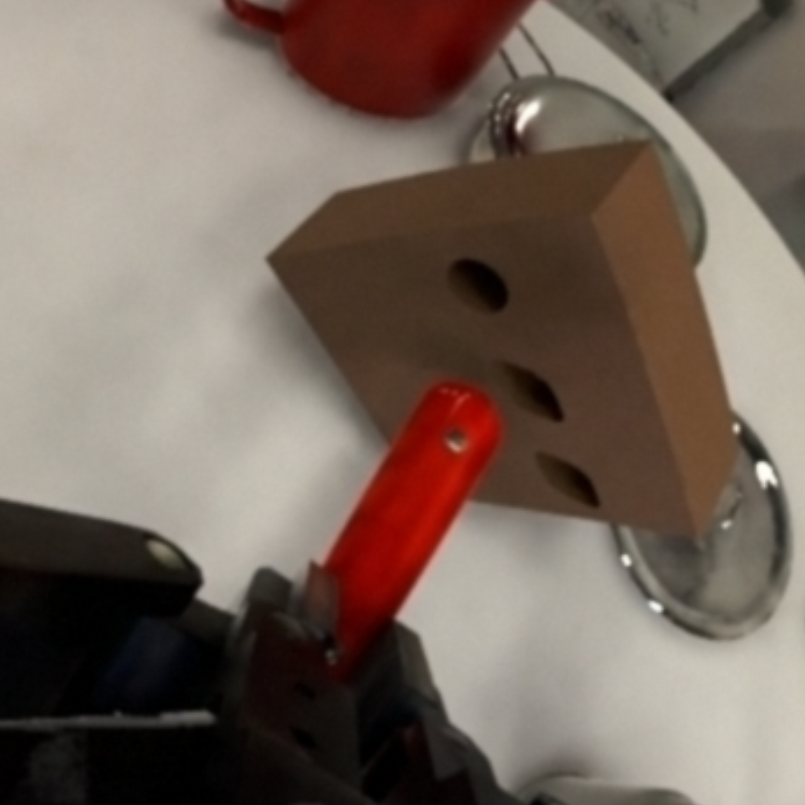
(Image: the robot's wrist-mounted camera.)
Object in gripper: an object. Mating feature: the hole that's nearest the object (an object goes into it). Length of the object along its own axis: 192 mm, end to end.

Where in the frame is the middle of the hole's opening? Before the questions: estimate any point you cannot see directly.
(527, 391)

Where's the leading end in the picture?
(477, 393)

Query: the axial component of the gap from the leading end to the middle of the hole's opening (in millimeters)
9.7

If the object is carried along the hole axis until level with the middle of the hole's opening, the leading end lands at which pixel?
(498, 365)

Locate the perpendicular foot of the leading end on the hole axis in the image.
(508, 419)

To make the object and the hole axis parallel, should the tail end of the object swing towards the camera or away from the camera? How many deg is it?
1° towards

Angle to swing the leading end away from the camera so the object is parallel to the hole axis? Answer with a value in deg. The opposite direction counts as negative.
1

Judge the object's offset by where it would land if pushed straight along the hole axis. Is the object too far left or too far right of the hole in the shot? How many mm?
Left, 8.7 mm

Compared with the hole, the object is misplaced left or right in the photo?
Left

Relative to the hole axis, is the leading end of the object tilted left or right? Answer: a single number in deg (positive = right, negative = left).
-4

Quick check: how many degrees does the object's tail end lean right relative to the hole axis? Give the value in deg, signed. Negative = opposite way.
4
